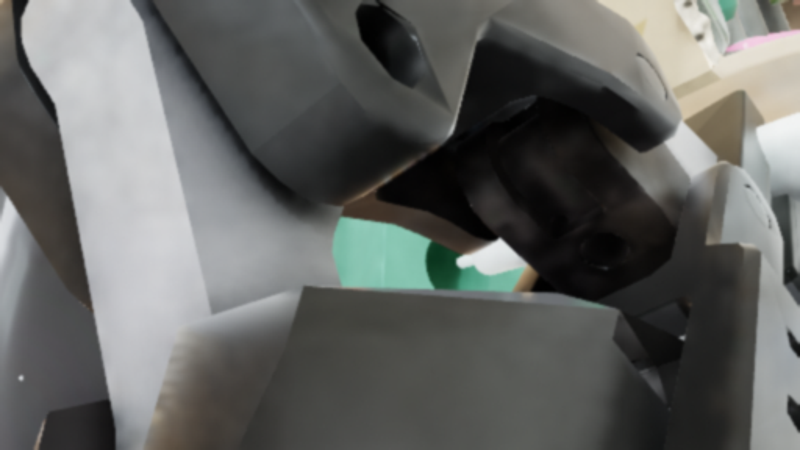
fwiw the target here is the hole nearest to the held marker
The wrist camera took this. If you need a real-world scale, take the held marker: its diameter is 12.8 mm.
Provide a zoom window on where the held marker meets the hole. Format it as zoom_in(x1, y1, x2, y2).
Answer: zoom_in(360, 180, 530, 350)
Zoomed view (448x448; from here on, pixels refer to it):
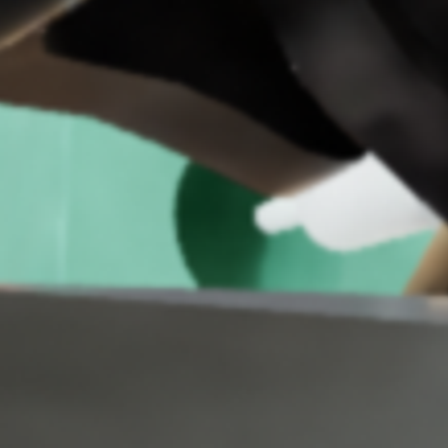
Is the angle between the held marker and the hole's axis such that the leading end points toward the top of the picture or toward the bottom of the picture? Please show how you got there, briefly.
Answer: Leading end at (261, 220)
10 mm back along its center line: (336, 197)
If it were straight, that would be at (337, 187)
The difference has a component of 9.0 px toward the bottom of the picture
At about 13.26 px/mm, that's 9.0 / 13.26 = 0.7 mm
Its tail end leans asin(0.7 / 10) = 4° that way, so its leading end points toward the top of the picture
Answer: up
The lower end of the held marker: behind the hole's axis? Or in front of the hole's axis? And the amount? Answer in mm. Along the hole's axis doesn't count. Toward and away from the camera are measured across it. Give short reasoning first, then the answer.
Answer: Leading end at (261, 220), hole at (261, 229)
Gap along the axis ≈ 5.4 mm
Pushed straight in, it lands at (223, 237)
Its miss has a component of 37.6 px toward the viewer
Scale that way ≈ 9.68 px/mm
Offset = 37.6 / 9.68 = 3.9 mm
Answer: in front, 3.9 mm
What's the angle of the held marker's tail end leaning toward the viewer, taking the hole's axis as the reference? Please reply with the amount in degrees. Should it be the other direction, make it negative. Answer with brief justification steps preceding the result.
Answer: If it were straight, the held marker would be seen about 39° from end-on
It's seen about 36° from end-on
Its tail end leans 39 - 36 = 3° toward the viewer, so its leading end points away from the viewer
Answer: 3
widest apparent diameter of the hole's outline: 208 px
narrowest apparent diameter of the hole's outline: 161 px
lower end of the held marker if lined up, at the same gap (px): (300, 213)
